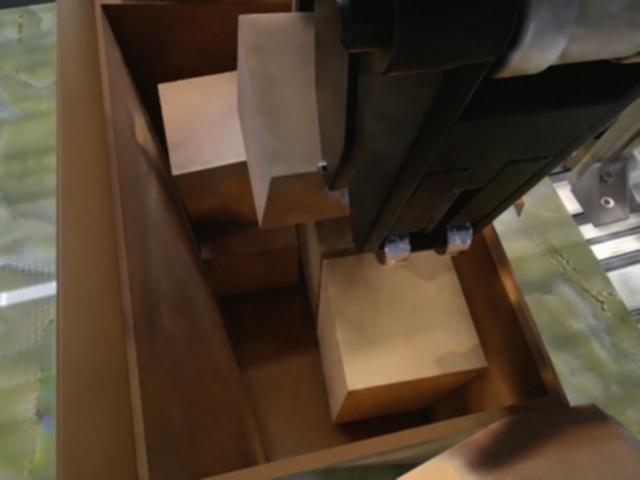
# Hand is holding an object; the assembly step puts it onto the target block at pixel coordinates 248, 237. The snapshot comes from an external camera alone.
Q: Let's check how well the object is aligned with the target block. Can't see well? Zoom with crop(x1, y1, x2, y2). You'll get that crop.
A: crop(110, 10, 490, 390)
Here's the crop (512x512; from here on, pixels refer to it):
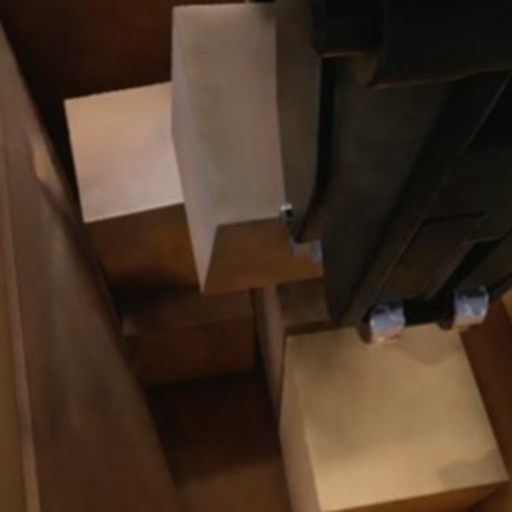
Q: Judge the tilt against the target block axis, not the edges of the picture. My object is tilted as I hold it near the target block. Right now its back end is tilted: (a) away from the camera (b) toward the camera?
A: b
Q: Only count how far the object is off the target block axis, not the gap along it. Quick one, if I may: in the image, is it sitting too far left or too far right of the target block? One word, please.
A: right
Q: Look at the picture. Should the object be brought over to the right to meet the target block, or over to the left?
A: left
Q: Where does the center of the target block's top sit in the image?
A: (187, 305)
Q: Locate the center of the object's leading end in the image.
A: (270, 200)
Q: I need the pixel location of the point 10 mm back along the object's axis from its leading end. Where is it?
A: (276, 187)
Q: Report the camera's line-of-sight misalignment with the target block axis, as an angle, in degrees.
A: 30
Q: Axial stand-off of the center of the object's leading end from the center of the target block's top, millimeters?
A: 65.1 mm
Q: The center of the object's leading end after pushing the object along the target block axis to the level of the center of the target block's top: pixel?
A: (268, 298)
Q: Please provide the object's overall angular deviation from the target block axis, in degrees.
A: 16
